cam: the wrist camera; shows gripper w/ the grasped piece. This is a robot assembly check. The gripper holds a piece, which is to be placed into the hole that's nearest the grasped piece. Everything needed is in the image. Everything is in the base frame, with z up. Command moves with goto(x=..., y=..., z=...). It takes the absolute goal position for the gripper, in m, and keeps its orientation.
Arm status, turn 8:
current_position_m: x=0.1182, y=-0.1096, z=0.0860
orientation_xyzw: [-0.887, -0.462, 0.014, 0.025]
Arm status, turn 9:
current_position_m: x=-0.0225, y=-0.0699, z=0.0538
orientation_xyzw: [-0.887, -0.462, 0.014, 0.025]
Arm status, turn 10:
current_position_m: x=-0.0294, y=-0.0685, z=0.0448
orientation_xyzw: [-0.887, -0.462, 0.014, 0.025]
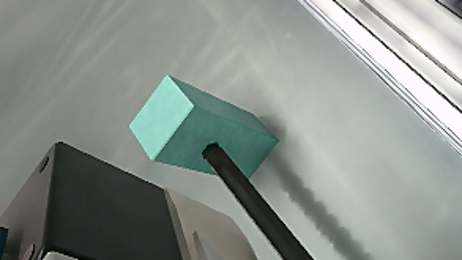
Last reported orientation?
[-0.887, -0.462, 0.014, 0.025]
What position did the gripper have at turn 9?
x=-0.0225, y=-0.0699, z=0.0538
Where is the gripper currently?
x=-0.0294, y=-0.0685, z=0.0448
